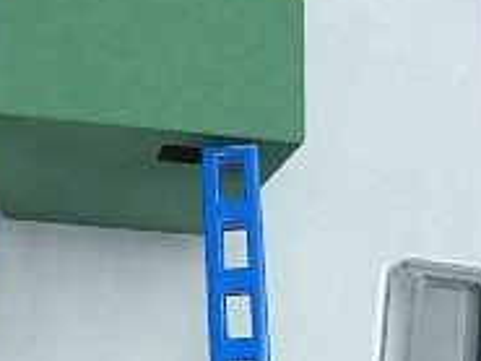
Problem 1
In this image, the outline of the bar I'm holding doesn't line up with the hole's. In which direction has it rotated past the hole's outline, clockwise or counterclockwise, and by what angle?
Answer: Counterclockwise, 15°.
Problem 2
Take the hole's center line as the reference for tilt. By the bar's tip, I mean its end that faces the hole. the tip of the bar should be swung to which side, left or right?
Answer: right
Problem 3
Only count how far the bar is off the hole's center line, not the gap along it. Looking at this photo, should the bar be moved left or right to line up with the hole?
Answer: It should be moved left.
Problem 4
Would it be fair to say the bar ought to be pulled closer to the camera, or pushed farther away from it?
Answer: pushed
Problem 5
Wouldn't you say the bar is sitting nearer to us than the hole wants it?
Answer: Yes
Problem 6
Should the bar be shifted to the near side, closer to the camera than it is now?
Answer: No
